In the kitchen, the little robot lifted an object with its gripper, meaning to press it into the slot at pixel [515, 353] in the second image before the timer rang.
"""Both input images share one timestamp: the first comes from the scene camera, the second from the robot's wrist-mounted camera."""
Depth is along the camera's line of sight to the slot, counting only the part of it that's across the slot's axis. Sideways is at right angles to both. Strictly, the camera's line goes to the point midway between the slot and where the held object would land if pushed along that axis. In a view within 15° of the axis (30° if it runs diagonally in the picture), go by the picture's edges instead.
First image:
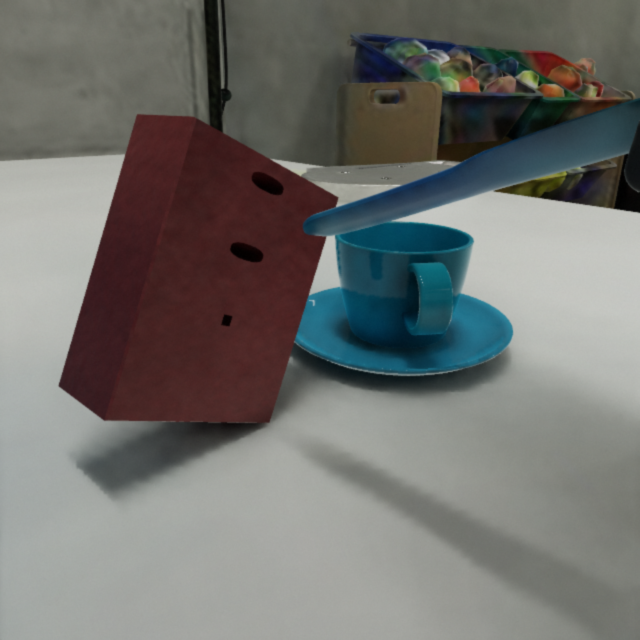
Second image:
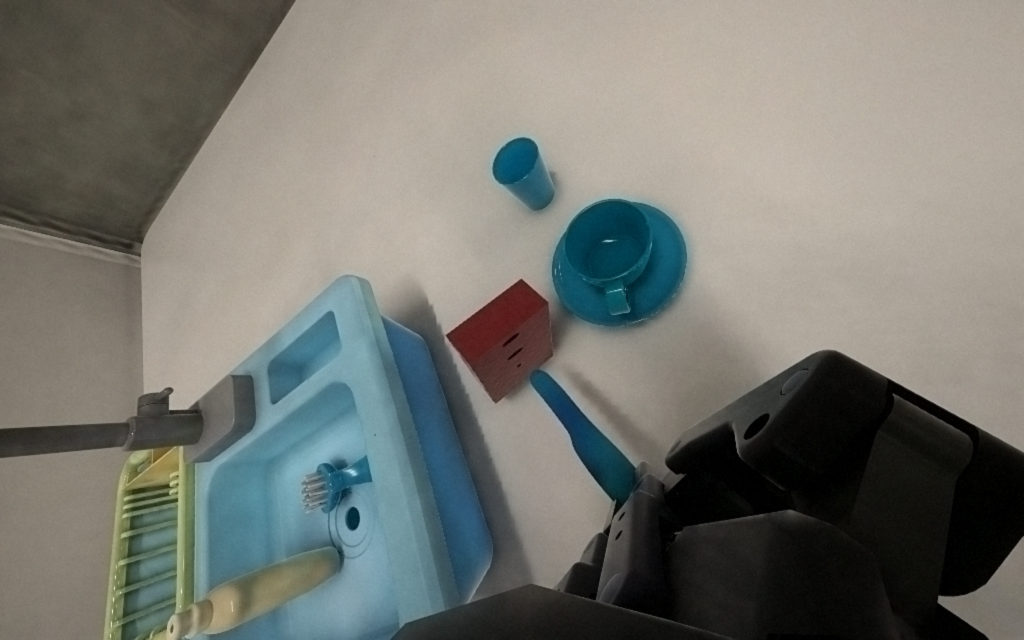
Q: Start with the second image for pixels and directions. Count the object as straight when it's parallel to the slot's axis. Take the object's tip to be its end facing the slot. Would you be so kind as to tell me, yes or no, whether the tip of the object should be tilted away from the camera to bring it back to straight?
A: No

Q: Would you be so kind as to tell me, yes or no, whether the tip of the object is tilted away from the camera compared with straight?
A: Yes

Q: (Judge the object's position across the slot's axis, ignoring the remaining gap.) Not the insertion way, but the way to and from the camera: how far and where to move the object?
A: 9.5 mm farther from the camera

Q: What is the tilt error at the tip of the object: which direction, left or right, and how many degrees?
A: Right, 2.4°

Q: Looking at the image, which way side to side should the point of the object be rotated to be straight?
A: Left

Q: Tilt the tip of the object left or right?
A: Left
